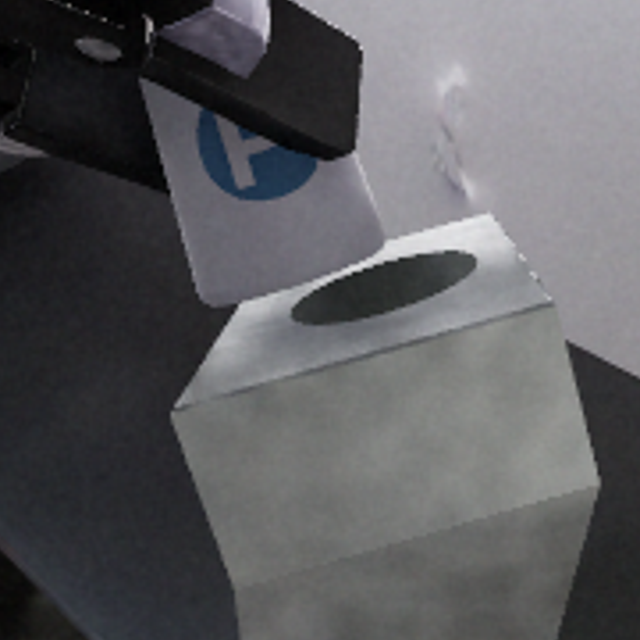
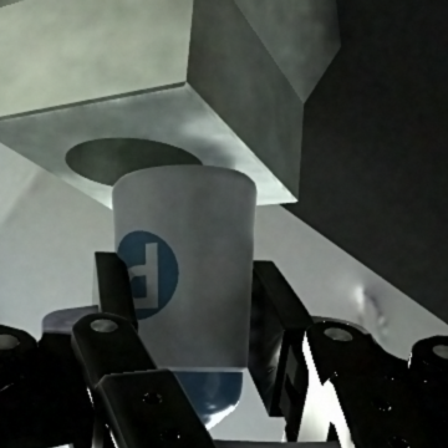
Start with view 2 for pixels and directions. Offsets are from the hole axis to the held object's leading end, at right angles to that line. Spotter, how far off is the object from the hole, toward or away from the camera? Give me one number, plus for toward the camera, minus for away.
+7 mm
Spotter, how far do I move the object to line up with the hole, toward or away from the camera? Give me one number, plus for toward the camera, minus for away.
-7 mm
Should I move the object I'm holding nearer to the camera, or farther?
I should move it farther.
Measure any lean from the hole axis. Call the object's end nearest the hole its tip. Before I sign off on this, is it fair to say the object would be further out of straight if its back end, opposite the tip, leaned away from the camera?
Yes
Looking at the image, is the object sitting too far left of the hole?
No
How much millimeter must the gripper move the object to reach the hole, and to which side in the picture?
13 mm to the left
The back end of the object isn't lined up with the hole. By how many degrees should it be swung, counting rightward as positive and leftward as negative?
-5°
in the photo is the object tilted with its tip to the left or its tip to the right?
left
